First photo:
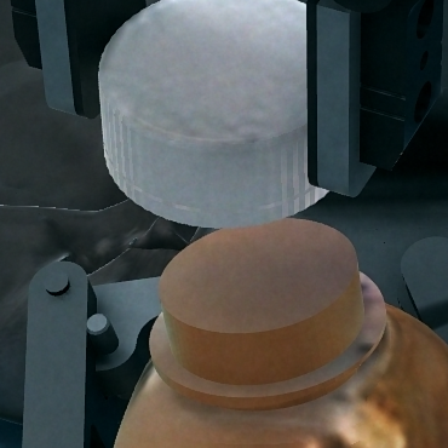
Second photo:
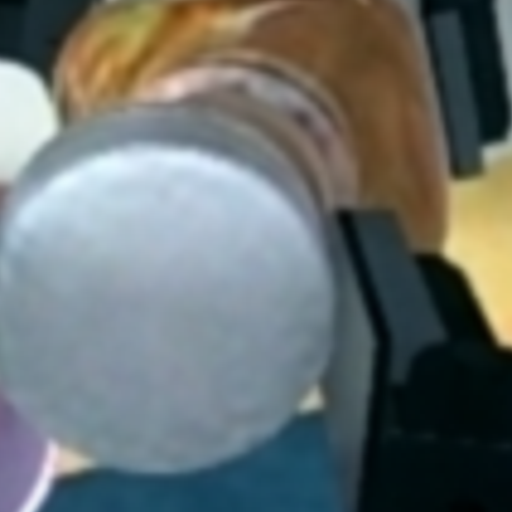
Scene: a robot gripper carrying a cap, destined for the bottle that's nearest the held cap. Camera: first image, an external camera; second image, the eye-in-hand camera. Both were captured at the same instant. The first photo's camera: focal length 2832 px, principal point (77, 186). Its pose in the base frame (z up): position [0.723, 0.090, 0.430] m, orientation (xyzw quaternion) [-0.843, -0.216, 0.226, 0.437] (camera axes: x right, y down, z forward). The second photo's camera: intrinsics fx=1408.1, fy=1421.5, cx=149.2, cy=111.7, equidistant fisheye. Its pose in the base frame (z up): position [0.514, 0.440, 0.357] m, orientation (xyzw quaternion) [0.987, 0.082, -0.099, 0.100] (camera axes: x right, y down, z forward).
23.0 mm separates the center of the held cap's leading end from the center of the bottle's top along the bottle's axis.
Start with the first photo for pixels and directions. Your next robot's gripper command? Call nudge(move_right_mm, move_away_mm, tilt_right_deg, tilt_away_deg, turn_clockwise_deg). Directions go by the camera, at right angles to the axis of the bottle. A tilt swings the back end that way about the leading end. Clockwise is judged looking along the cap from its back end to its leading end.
nudge(0.7, -2.4, -6, 11, 0)
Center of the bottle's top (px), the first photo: (257, 273)
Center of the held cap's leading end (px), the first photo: (228, 145)
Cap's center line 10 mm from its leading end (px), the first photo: (226, 96)
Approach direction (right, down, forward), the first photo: [0.19, 0.83, 0.52]
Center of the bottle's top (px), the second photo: (207, 223)
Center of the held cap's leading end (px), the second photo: (158, 259)
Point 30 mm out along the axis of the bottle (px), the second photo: (161, 292)
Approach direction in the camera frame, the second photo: [0.21, -0.18, 0.96]
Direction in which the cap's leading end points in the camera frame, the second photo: [0.02, -0.28, 0.96]
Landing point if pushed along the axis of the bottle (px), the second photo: (194, 210)
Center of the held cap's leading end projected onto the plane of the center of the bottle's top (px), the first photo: (251, 266)
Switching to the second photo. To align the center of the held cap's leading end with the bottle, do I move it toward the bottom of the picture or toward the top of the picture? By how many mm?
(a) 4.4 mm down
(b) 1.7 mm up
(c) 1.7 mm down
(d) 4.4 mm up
c
